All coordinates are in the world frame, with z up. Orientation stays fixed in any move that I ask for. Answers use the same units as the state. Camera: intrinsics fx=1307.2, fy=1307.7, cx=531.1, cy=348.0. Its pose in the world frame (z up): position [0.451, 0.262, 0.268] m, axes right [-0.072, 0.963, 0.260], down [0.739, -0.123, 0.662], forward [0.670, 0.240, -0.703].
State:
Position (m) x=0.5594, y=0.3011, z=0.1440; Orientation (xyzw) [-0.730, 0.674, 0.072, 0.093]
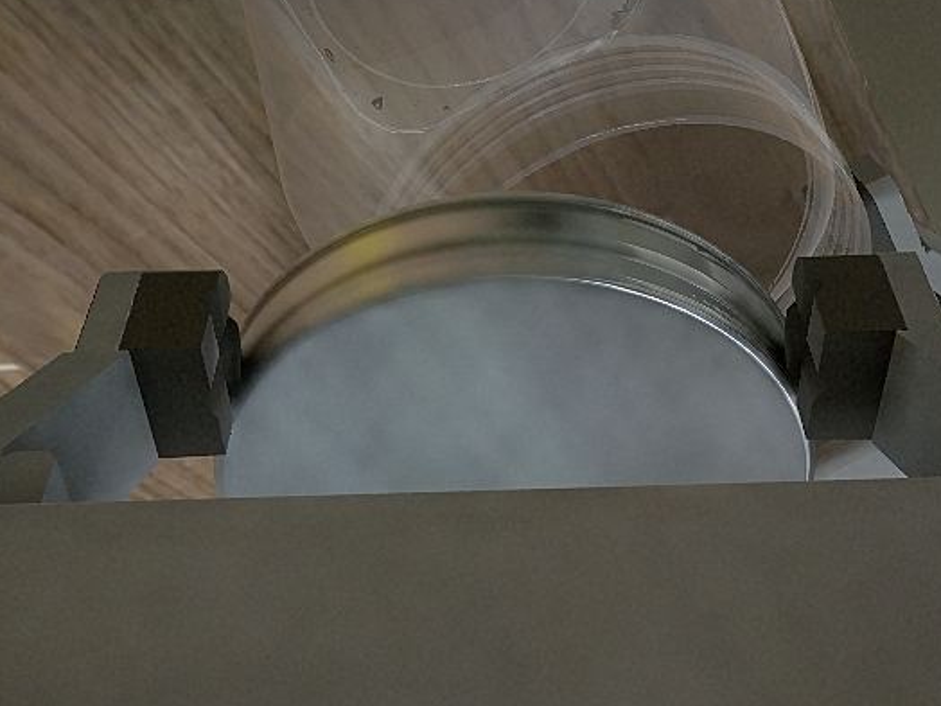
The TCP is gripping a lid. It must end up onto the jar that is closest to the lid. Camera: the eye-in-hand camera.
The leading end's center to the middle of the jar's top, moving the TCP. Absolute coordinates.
x=0.5545, y=0.3237, z=0.1334
